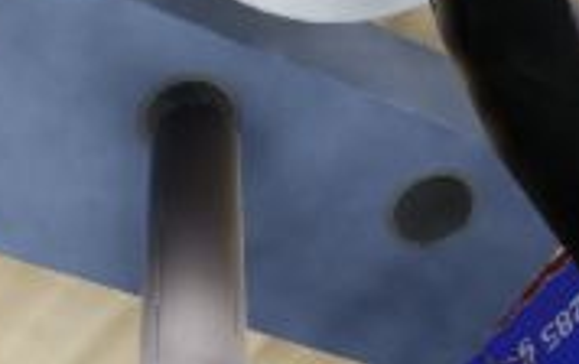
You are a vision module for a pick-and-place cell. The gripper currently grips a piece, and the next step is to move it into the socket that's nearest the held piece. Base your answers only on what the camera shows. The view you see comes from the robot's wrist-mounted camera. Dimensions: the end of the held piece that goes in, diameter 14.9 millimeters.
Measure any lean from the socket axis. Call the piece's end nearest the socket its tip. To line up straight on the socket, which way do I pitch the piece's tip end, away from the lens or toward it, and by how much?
Toward the lens, 3°

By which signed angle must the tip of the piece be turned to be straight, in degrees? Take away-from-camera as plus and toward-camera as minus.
-3°

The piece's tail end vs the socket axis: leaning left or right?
Left
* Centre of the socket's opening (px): (189, 119)
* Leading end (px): (194, 137)
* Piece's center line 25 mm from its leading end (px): (194, 225)
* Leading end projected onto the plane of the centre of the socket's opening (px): (189, 120)
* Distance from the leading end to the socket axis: 0 mm
